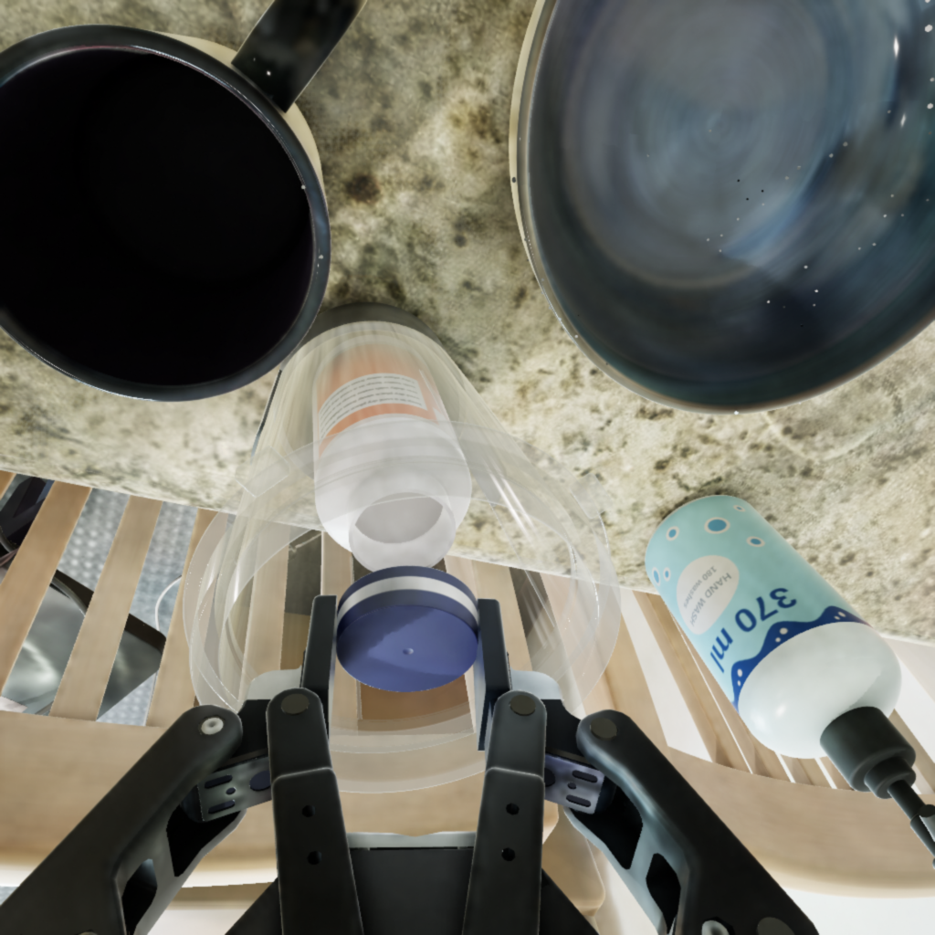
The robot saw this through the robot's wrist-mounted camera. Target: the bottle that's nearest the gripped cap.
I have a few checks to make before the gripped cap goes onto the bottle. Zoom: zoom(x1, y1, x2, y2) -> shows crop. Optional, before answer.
zoom(290, 400, 610, 720)
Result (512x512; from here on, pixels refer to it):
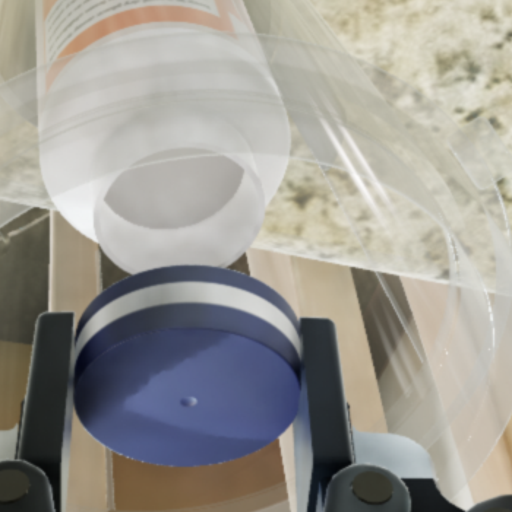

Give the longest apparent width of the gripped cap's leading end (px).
225

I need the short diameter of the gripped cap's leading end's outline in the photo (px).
145

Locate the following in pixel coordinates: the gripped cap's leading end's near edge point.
(171, 263)

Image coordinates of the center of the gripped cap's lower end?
(189, 339)

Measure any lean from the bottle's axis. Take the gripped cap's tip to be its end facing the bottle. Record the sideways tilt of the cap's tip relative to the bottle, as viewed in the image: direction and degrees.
Right, 8.6°

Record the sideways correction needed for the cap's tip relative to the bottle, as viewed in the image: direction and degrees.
Left, 8.6°

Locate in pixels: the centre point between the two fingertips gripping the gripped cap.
(189, 352)

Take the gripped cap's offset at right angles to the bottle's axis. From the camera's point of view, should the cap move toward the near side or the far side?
Toward the near side.

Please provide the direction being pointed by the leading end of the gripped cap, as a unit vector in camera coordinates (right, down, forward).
[-0.06, -0.62, 0.78]

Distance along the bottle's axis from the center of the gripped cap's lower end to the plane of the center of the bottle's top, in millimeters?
14.9 mm

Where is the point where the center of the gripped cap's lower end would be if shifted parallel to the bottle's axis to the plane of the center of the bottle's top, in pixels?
(179, 286)

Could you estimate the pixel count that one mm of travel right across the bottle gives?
5.5

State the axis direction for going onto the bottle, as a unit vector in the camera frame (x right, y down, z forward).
[-0.20, -0.51, 0.84]

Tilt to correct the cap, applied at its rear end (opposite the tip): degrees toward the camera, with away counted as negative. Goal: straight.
6.9°

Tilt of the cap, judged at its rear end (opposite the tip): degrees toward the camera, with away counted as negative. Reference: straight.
-6.9°

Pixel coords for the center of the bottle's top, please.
(180, 214)
